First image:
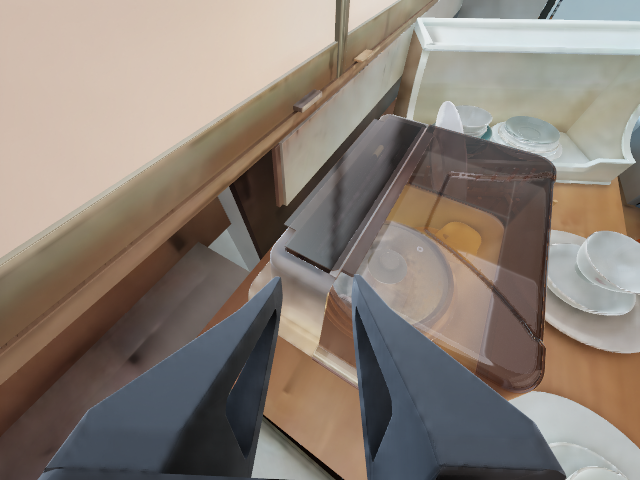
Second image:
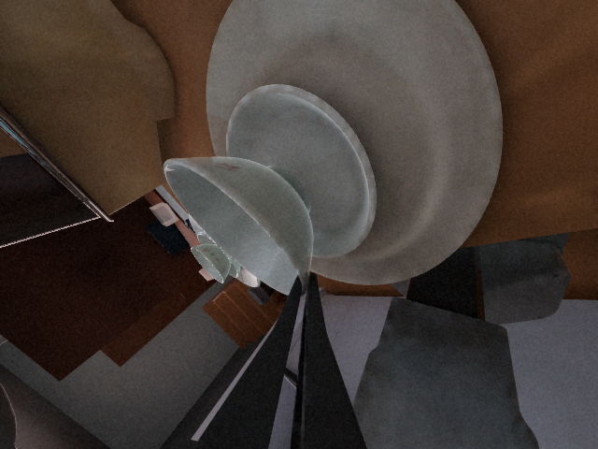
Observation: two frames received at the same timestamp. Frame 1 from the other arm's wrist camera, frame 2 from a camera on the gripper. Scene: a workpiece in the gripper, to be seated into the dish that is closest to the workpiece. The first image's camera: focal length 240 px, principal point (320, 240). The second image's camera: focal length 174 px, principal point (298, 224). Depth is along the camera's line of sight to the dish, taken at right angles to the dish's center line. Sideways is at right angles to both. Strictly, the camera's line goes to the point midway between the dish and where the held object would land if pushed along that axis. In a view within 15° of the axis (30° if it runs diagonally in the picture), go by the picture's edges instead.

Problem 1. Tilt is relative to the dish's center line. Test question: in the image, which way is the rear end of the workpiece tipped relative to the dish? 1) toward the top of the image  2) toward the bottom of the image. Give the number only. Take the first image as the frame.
2

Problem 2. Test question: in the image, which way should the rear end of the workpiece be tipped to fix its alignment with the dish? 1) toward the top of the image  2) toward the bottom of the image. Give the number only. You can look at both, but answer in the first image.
1

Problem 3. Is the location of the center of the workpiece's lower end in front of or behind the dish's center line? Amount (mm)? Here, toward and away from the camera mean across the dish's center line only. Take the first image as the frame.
Behind, 4.6 mm

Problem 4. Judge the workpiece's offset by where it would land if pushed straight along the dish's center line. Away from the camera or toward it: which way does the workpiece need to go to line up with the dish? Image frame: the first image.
toward

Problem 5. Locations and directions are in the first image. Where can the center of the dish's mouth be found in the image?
(586, 275)

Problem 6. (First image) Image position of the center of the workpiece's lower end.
(588, 271)

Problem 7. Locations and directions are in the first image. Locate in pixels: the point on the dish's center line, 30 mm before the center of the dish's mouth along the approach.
(602, 268)

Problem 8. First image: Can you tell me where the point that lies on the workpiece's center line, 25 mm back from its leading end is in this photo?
(602, 267)

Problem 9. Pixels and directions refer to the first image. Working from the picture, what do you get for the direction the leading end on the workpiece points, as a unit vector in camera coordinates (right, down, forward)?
[0.00, 0.46, 0.89]

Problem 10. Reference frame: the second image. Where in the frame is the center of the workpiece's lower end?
(285, 193)

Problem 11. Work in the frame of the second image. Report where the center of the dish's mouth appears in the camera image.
(285, 194)

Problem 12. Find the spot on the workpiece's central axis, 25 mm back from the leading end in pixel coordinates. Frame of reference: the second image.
(265, 211)

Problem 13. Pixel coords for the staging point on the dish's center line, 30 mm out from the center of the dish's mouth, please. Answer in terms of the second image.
(262, 211)

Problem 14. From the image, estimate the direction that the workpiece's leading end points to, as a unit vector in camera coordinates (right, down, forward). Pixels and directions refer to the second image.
[0.58, -0.65, 0.50]

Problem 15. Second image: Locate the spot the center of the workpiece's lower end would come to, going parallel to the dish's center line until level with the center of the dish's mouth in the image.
(289, 190)

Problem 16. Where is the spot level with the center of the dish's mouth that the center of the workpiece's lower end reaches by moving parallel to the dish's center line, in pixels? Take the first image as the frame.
(586, 273)

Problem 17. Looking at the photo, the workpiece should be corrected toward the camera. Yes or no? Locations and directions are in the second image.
No

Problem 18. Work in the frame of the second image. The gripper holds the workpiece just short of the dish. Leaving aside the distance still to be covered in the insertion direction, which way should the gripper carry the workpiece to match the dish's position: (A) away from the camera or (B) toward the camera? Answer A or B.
A
